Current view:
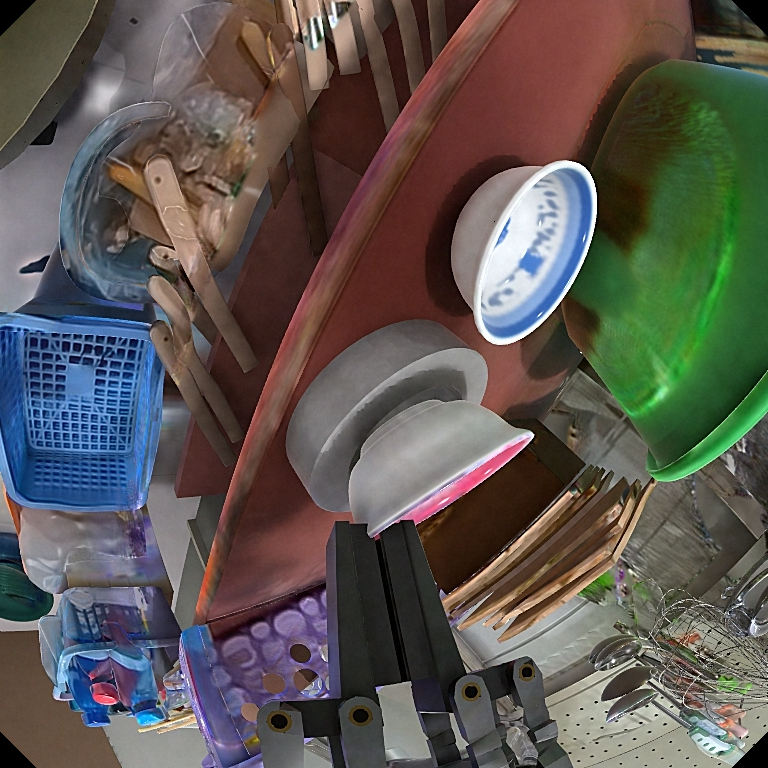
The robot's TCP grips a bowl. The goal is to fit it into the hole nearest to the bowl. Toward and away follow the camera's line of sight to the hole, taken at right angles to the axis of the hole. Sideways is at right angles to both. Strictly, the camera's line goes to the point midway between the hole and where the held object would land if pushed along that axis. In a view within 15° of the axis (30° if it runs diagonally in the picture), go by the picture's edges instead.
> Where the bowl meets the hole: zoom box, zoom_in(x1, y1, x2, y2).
zoom_in(210, 190, 570, 550)
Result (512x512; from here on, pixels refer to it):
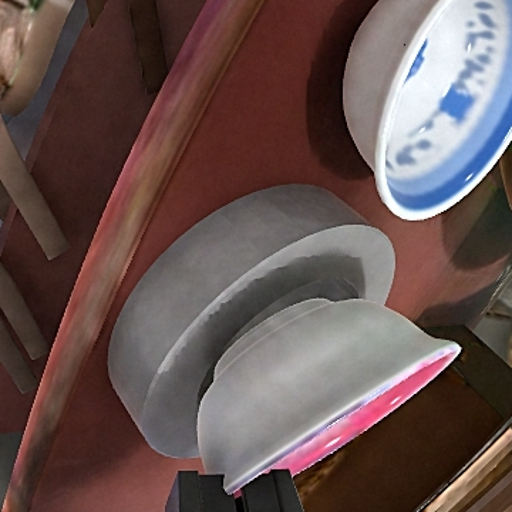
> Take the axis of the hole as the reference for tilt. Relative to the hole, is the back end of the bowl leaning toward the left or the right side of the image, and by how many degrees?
Toward the left side, 8.3 degrees
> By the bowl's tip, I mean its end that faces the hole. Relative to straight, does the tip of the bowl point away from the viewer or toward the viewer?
toward
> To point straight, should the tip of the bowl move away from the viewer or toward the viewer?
away
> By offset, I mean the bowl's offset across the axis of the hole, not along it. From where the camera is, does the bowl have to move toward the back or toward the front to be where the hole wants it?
back
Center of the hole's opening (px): (283,357)
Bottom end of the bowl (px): (274,341)
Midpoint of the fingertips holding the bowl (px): (226,500)
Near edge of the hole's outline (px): (249,320)
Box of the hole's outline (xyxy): [197, 277, 358, 425]
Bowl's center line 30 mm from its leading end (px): (328,423)
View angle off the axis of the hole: 66.2°
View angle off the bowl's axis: 72.8°
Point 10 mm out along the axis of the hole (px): (300,376)
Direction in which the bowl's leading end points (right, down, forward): [-0.50, -0.75, 0.42]
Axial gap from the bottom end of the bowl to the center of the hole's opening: 7.4 mm
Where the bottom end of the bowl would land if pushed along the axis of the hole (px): (259,325)
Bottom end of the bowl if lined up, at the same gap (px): (295,371)
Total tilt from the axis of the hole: 11.9°
